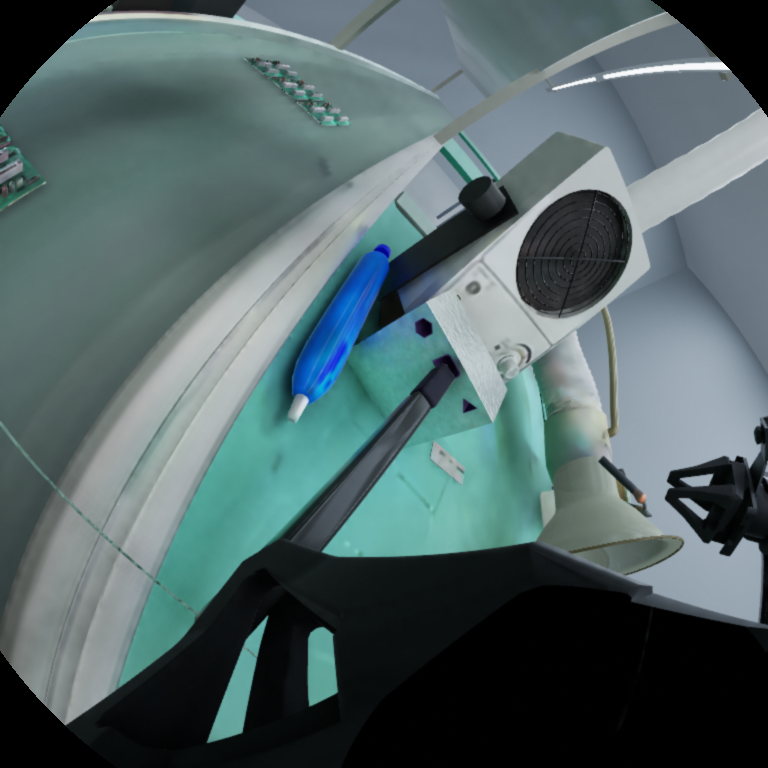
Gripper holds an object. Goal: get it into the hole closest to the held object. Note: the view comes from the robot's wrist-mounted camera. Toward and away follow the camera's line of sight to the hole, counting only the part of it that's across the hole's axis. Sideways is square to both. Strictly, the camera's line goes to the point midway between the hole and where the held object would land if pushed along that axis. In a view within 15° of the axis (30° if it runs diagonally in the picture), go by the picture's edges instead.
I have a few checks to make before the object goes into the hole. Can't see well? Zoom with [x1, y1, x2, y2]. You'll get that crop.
[390, 340, 490, 440]
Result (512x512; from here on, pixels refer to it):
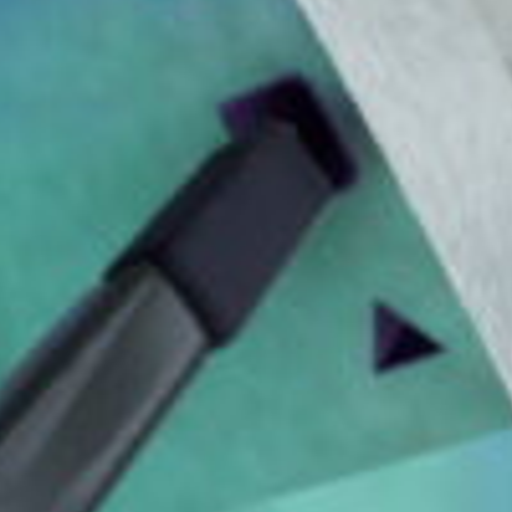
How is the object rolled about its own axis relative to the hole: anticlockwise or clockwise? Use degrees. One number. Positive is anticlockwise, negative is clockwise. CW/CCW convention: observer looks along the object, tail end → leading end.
5
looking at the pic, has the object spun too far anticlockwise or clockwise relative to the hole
anticlockwise
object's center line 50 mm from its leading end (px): [114, 375]
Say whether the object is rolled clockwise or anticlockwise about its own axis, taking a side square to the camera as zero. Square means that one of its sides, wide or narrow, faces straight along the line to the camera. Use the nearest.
clockwise
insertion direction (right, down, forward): [0.50, -0.41, 0.76]
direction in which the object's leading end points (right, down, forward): [0.46, -0.40, 0.80]
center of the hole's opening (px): [290, 144]
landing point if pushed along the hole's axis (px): [282, 167]
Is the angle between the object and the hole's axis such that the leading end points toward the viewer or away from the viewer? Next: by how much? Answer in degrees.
away, 3°
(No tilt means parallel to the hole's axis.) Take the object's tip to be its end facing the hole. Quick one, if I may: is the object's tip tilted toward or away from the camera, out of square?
Away
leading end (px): [279, 170]
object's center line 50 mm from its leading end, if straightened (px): [89, 379]
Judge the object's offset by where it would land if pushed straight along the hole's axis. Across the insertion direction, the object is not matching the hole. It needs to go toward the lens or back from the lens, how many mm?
Toward the lens, 3.0 mm.
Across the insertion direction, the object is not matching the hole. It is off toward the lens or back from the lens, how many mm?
Back from the lens, 3.0 mm.
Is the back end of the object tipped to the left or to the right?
right
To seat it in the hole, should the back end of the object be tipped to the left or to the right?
left
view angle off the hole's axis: 30°
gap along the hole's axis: 0.9 mm
